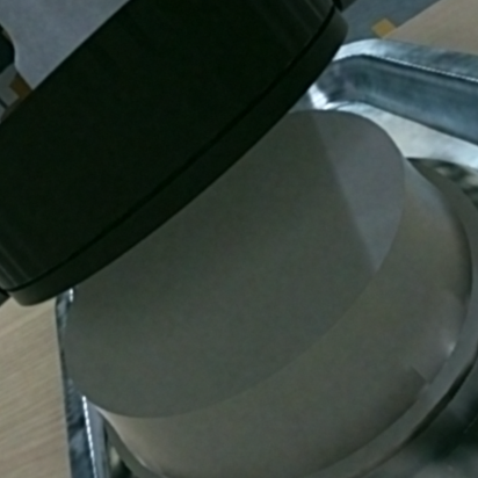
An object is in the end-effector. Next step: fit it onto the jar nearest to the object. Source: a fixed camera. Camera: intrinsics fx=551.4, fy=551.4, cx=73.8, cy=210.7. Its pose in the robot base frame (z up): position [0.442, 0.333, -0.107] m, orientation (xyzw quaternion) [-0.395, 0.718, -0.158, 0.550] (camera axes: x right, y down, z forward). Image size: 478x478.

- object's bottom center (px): [165, 165]
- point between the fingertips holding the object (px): [142, 139]
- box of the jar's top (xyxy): [64, 110, 403, 418]
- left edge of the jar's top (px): [63, 360]
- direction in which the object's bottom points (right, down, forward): [0.67, 0.73, 0.10]
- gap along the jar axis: 8 mm
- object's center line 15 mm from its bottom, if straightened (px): [104, 95]
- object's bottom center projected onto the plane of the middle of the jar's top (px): [195, 199]
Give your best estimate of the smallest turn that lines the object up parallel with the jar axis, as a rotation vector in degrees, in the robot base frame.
[0, -14, 0]
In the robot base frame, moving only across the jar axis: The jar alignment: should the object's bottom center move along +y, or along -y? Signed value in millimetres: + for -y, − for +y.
-3
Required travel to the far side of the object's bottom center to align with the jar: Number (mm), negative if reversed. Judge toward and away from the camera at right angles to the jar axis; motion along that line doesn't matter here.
-12
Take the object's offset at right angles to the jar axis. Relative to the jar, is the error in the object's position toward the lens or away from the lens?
Away from the lens
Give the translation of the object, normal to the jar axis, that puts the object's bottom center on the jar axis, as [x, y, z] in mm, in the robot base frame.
[-12.0, 2.9, 0.0]
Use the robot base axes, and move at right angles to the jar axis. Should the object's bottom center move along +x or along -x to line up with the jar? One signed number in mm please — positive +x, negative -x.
-12
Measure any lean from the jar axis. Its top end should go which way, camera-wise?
Toward the camera.
